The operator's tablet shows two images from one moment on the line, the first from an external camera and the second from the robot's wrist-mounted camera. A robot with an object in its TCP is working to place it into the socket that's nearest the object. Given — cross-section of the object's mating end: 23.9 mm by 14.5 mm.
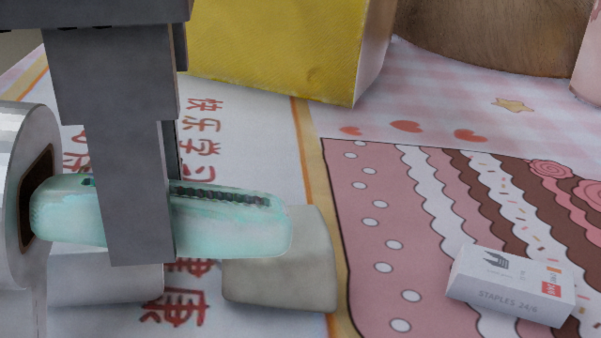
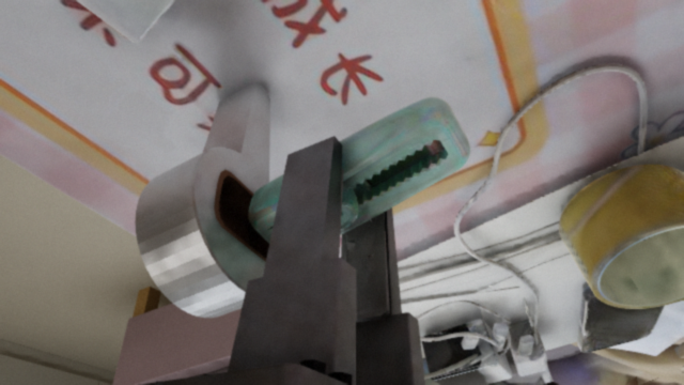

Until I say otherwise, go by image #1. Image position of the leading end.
(33, 203)
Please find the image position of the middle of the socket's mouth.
(37, 196)
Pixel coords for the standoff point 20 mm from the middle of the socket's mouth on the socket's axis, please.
(111, 202)
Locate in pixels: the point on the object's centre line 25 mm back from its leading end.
(129, 212)
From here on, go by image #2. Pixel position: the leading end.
(264, 229)
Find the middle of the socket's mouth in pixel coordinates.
(251, 219)
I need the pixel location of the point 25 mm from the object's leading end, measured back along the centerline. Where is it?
(326, 196)
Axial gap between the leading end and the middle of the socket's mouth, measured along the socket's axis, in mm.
0.9 mm
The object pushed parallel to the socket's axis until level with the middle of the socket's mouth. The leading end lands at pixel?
(262, 230)
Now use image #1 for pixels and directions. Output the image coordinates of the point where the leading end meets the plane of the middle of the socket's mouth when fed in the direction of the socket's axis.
(30, 203)
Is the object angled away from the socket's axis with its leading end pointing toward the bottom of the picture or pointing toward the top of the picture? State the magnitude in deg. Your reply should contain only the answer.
Up, 1°
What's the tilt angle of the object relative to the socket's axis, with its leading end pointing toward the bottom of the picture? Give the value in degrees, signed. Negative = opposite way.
-1
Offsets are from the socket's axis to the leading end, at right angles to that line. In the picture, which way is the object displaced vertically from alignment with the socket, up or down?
Down
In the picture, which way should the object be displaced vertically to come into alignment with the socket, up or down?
Up
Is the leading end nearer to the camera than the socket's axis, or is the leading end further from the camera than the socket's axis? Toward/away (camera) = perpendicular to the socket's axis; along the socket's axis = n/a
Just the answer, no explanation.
Nearer
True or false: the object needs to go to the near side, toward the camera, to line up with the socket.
False
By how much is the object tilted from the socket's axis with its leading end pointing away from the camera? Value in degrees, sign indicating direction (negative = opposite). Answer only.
-5
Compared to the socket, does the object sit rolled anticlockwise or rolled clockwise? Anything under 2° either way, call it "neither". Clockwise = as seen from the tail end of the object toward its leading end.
Clockwise
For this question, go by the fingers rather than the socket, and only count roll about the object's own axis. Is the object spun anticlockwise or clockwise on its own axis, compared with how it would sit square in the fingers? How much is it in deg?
Clockwise, 12°
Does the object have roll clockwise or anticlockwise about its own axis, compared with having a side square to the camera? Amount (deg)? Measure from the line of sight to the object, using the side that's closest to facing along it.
Anticlockwise, 19°
